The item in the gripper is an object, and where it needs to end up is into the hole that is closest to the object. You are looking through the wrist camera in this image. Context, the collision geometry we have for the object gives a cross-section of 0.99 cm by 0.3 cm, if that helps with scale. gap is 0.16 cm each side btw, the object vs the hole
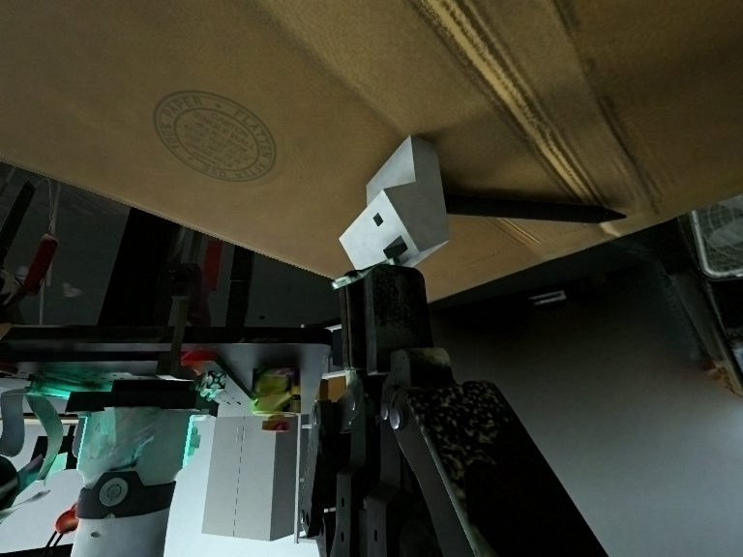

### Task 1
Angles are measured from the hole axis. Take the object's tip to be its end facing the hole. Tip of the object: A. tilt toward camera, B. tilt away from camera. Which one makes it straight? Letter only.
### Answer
B
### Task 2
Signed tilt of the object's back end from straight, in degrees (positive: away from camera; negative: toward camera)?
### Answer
+6°
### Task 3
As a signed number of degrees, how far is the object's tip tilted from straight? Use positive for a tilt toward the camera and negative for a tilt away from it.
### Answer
+6°
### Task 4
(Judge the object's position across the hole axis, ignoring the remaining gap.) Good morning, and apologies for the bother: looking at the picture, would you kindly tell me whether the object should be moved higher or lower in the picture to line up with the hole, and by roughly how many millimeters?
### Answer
Higher, by 4.0 mm
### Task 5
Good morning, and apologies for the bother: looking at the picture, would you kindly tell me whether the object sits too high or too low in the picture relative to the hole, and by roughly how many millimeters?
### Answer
Too low, by 4.0 mm
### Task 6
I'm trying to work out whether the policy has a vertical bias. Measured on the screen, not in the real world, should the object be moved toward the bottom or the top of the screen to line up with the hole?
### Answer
Top
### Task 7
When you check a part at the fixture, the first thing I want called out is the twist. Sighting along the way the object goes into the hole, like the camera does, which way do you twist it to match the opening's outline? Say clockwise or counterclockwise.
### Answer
counterclockwise
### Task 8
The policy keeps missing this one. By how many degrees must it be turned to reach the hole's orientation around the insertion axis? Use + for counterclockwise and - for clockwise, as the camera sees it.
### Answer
11°
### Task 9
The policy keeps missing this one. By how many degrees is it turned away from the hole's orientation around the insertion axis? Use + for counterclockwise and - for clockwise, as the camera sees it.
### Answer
-11°
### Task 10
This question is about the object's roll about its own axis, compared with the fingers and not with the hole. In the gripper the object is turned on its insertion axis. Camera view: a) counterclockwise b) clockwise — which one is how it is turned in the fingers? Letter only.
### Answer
b
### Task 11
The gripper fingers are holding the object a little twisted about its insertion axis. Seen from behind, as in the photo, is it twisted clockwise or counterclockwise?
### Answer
Clockwise
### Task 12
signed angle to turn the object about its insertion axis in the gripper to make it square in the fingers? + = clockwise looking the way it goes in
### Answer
-11°
